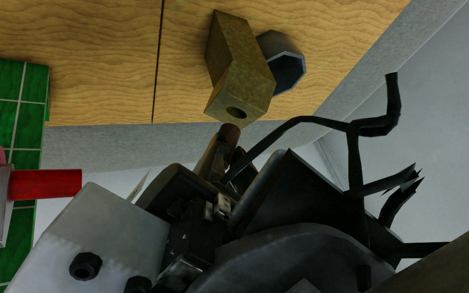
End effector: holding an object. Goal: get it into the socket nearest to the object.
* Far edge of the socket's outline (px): (234, 117)
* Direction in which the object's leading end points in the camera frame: [0.28, -0.74, 0.61]
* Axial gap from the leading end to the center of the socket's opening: 16.6 mm

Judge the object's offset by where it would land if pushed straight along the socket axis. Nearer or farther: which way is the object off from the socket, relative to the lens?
Nearer

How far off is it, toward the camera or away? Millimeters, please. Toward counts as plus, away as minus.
+5.4 mm

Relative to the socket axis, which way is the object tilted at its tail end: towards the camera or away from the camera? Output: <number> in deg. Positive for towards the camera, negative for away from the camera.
20
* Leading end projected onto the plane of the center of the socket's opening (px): (238, 110)
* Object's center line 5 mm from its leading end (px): (228, 135)
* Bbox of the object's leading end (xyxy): [220, 122, 241, 138]
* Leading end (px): (230, 130)
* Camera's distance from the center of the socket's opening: 19.2 cm
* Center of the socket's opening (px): (236, 112)
